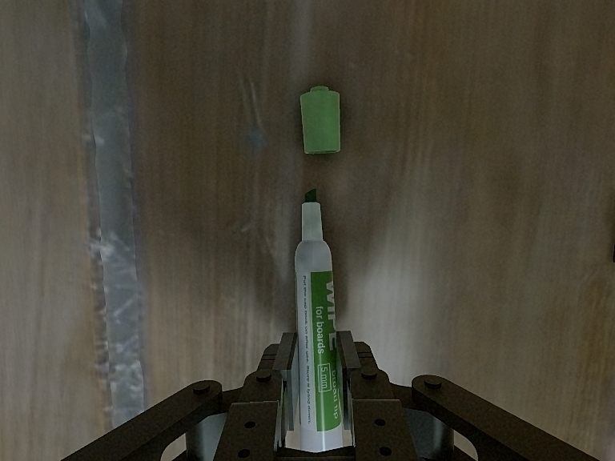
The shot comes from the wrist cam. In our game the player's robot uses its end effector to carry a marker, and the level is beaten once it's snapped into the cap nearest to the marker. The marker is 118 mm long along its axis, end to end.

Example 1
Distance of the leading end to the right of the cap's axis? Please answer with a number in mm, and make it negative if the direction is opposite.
-5.4

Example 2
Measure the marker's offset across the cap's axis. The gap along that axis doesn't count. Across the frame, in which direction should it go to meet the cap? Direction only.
right

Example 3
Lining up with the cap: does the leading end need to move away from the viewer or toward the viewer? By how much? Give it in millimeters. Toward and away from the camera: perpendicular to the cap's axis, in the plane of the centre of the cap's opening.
Unclear from this view: somewhere between 6.0 mm toward and 15.0 mm away. I'd look again from closer, or from another side.

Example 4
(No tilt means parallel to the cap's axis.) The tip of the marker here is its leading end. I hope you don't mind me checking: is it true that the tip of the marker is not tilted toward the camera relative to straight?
Yes

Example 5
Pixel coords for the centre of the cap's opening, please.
(322, 152)

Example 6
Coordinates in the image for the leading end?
(312, 188)

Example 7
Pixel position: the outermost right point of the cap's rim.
(337, 151)

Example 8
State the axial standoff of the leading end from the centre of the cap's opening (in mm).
15.8

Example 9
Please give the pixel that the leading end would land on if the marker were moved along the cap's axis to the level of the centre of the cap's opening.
(310, 152)
